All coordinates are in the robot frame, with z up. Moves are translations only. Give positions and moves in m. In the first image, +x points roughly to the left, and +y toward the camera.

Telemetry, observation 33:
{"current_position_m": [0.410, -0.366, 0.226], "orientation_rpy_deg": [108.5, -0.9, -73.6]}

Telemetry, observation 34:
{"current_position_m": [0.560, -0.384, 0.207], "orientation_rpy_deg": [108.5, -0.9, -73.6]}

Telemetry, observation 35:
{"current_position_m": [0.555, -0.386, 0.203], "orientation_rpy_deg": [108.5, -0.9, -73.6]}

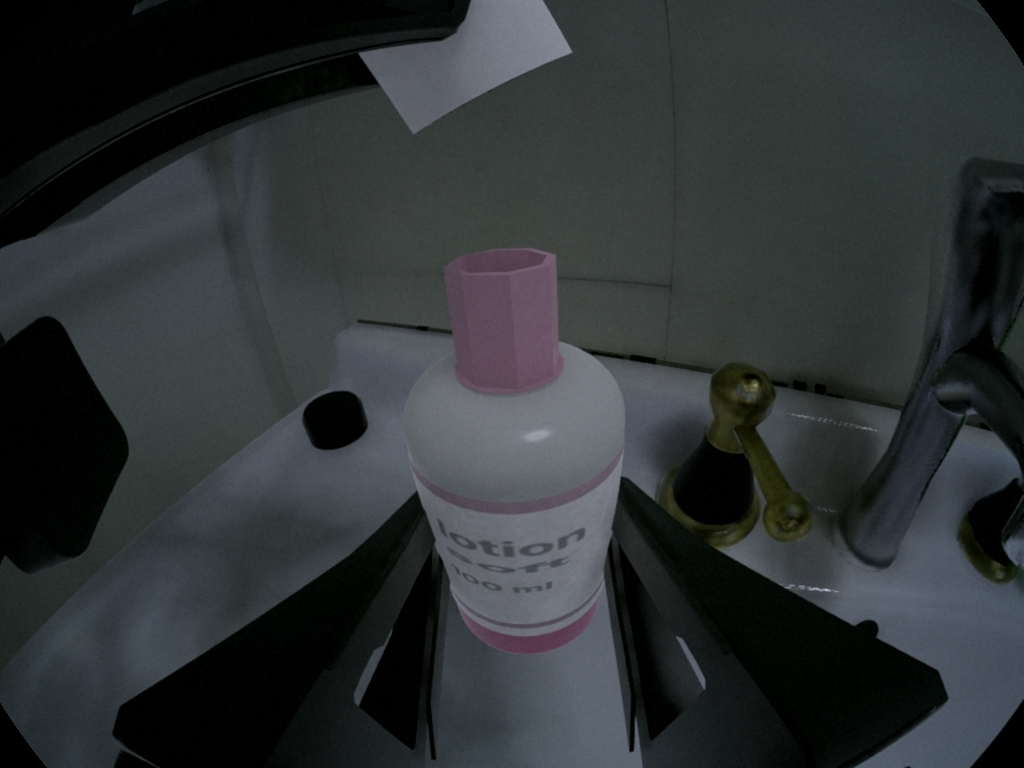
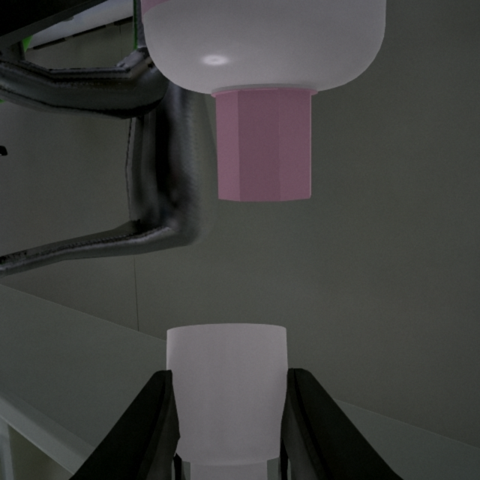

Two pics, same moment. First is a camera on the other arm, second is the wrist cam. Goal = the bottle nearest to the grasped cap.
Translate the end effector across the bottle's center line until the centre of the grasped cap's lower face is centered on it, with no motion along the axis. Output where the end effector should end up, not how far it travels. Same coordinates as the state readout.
[0.556, -0.395, 0.203]

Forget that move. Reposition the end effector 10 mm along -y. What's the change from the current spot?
[0.000, -0.010, 0.000]

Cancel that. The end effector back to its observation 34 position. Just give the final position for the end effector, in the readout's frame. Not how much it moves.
[0.560, -0.384, 0.207]
